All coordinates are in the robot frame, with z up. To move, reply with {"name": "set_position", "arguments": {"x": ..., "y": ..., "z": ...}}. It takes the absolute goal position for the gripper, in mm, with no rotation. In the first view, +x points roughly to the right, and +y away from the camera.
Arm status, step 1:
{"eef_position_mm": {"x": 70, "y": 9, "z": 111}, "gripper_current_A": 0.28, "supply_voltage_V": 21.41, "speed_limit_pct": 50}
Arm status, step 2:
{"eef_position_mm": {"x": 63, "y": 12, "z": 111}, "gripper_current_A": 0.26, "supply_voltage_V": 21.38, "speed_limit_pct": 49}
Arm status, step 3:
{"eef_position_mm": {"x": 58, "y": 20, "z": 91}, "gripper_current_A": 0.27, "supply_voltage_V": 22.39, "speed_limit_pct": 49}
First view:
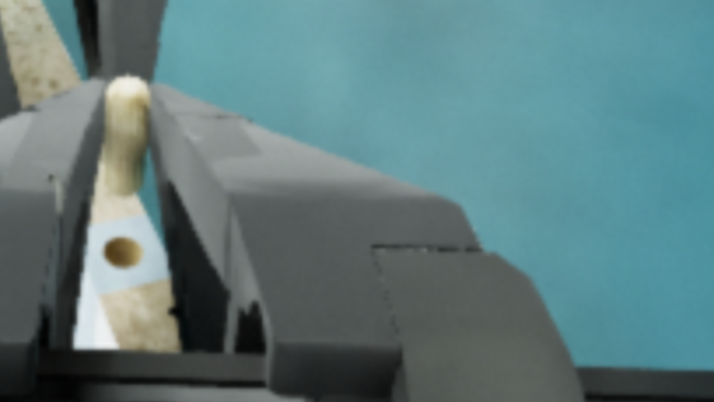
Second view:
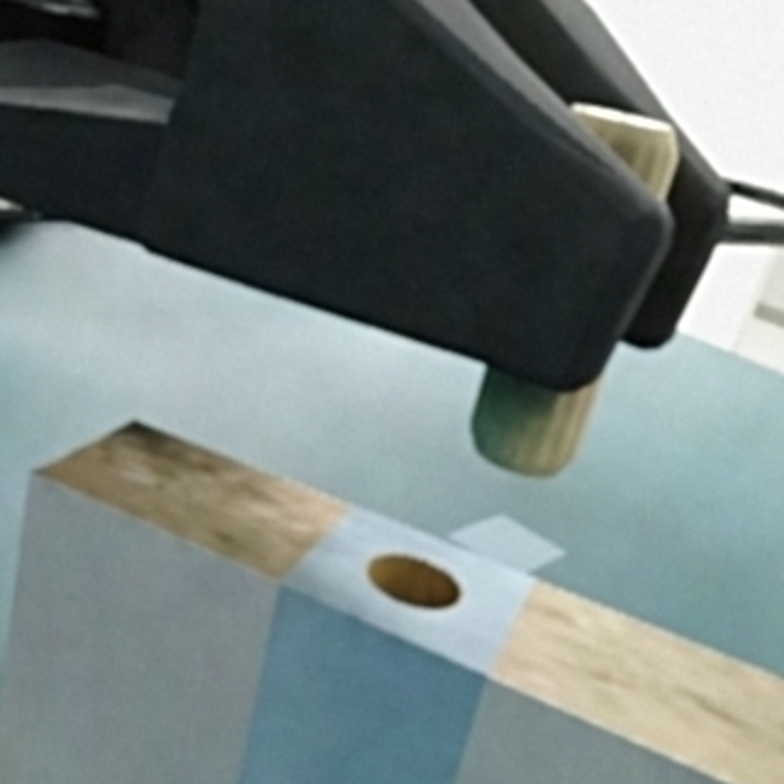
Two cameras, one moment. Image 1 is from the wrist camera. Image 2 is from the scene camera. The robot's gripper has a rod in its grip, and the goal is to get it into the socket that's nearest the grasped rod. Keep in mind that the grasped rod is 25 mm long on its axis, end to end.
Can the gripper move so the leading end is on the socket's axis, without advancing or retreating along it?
{"name": "set_position", "arguments": {"x": 58, "y": 15, "z": 91}}

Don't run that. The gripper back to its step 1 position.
{"name": "set_position", "arguments": {"x": 70, "y": 9, "z": 111}}

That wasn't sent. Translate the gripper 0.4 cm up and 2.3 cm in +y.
{"name": "set_position", "arguments": {"x": 58, "y": 43, "z": 95}}
